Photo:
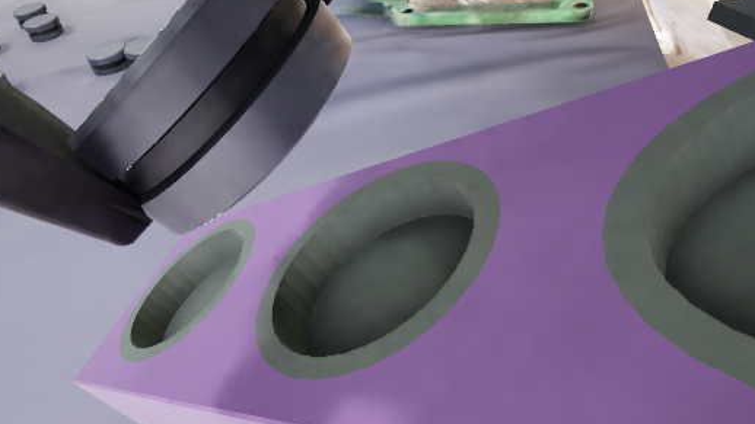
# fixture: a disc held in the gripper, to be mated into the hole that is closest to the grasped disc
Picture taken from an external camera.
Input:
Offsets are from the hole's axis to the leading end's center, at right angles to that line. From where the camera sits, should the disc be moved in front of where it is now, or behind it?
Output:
behind

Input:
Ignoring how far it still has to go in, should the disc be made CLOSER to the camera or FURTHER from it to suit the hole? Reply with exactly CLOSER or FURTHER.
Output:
FURTHER

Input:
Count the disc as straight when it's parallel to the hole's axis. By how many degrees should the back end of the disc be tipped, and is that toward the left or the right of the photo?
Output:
6°, toward the right.

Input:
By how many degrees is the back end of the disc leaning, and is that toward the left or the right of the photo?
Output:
6°, toward the left.

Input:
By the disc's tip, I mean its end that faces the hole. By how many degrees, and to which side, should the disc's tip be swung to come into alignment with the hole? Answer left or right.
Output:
6 degrees, left
